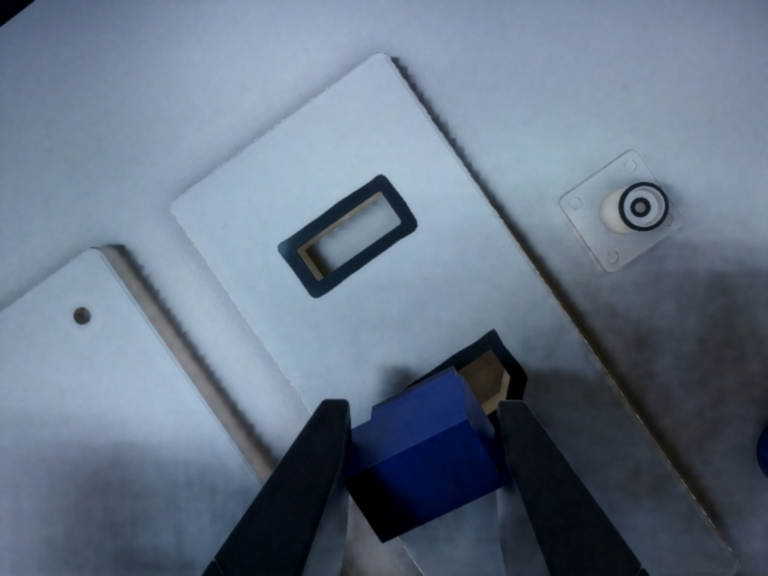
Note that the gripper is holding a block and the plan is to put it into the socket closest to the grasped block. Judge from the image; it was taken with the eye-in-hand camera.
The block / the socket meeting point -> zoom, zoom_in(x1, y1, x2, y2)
zoom_in(290, 276, 590, 576)
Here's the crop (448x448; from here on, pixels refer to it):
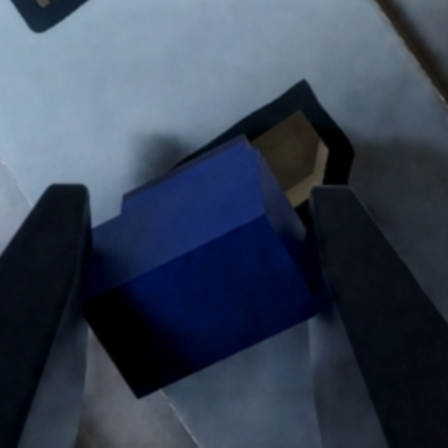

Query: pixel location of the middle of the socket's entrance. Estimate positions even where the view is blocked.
[261, 183]

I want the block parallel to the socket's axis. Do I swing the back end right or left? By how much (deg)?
left, 1°

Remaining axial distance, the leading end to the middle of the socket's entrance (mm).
Can't tell exactly when looking along the axis: probably 0 to 9 mm. A look from the side would help.

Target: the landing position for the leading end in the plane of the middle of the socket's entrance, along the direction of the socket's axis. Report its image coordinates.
[199, 183]

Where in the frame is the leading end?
[198, 191]

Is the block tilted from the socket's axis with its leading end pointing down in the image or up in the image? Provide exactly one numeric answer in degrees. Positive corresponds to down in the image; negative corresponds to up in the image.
-14

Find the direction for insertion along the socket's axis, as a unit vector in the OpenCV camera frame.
[0.06, -0.05, 1.00]

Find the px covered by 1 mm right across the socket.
8.1

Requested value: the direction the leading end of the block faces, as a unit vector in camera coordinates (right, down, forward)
[0.05, -0.28, 0.96]
